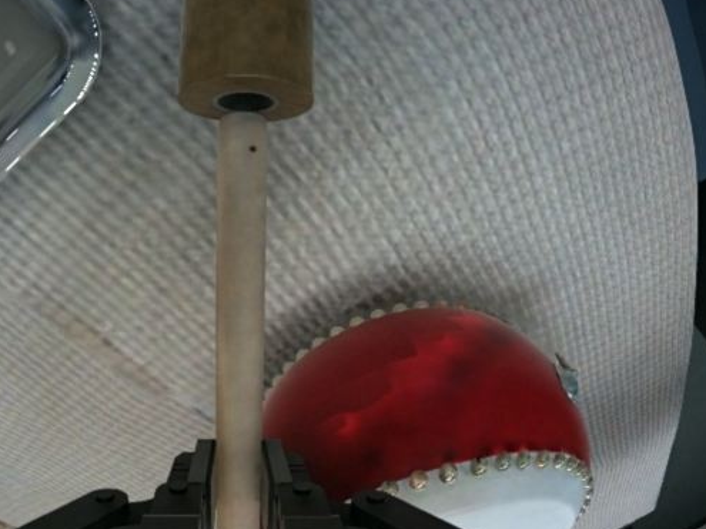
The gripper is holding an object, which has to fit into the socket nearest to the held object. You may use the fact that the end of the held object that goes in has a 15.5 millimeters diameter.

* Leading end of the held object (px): x=242, y=117
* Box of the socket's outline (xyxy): [217, 92, 273, 111]
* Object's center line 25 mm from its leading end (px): x=241, y=190
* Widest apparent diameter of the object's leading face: 47 px
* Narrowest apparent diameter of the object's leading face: 15 px
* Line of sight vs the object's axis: 70.6 degrees
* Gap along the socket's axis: 2 mm
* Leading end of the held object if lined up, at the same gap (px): x=245, y=108
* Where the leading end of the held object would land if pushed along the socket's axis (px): x=243, y=111
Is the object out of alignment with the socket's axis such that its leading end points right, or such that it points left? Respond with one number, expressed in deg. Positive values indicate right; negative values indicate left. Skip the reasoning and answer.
-0.6
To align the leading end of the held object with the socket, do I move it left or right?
Right
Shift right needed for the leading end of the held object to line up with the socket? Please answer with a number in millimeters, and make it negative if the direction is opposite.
1
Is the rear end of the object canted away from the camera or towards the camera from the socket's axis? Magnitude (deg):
0.3 degrees towards
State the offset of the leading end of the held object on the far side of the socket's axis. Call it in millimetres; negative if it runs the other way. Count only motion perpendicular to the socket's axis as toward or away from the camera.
8
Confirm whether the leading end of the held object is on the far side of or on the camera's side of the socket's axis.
Far side
